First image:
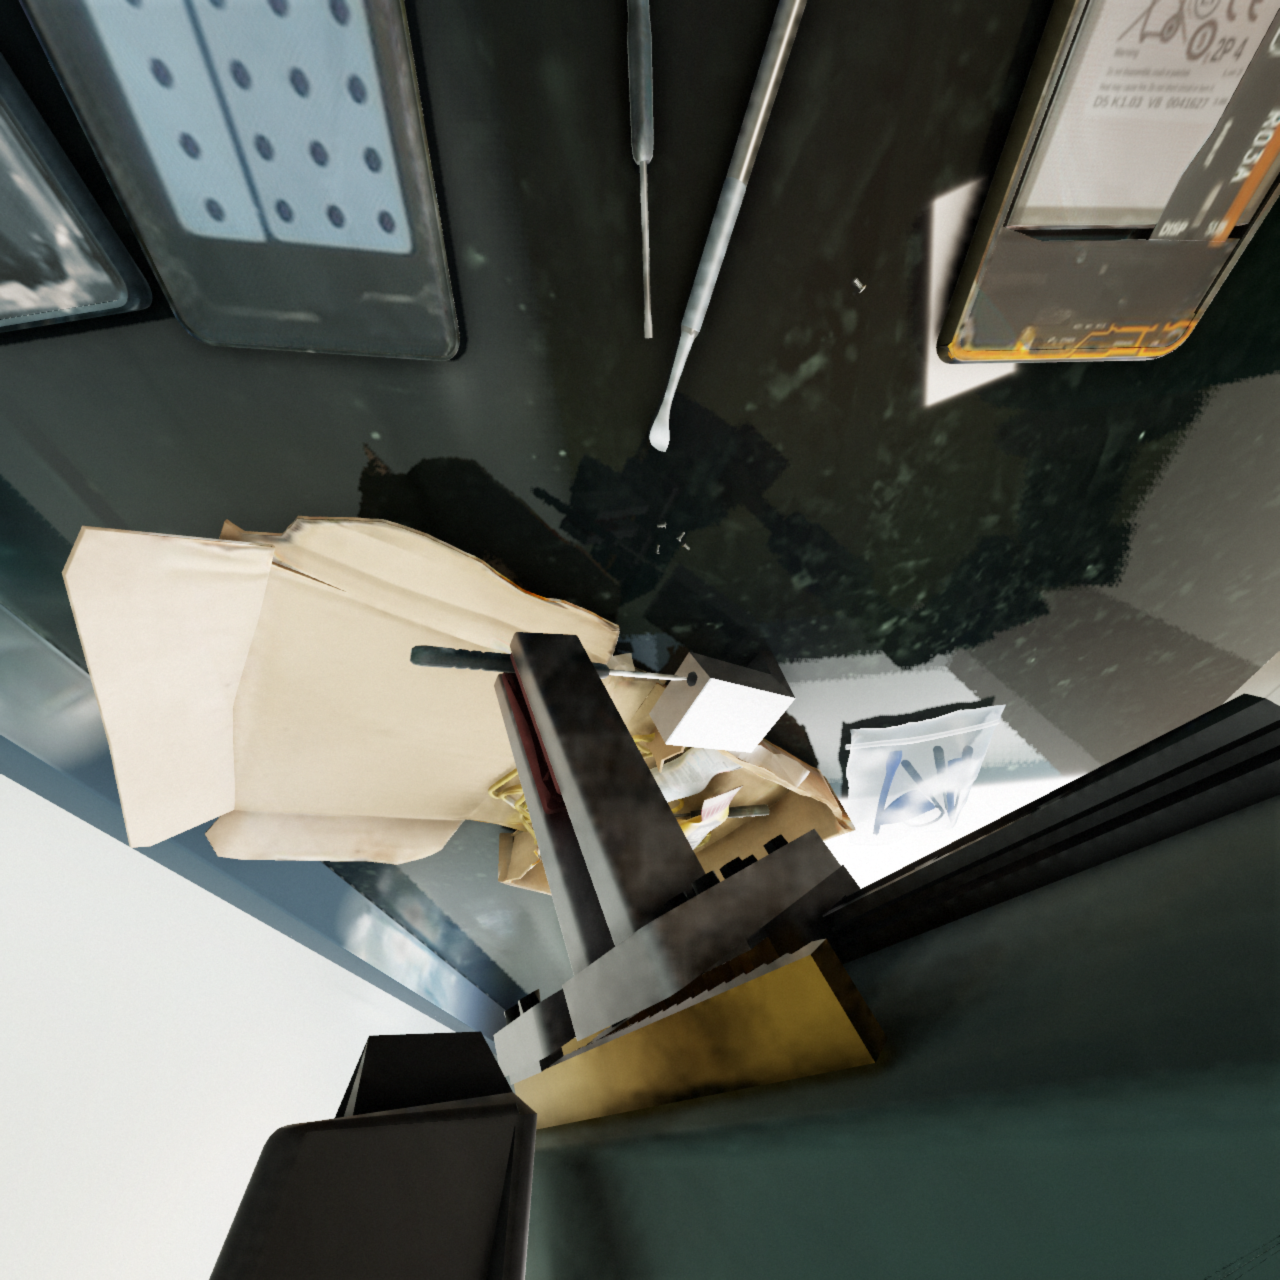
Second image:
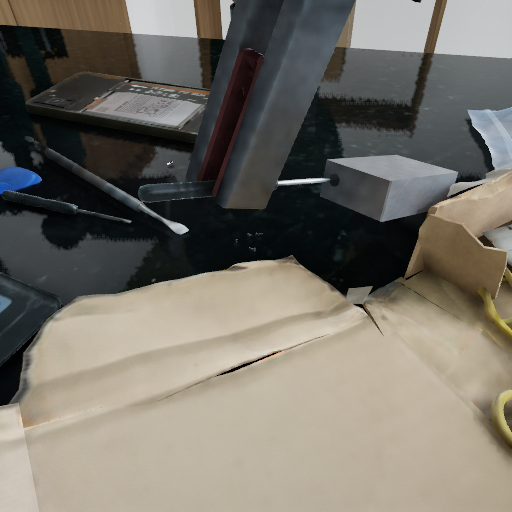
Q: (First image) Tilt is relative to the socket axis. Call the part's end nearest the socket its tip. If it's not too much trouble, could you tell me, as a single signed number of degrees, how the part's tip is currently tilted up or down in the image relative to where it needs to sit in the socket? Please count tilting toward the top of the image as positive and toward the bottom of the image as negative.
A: +6.0°
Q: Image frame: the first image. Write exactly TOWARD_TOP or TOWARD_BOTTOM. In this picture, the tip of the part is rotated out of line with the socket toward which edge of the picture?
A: TOWARD_TOP
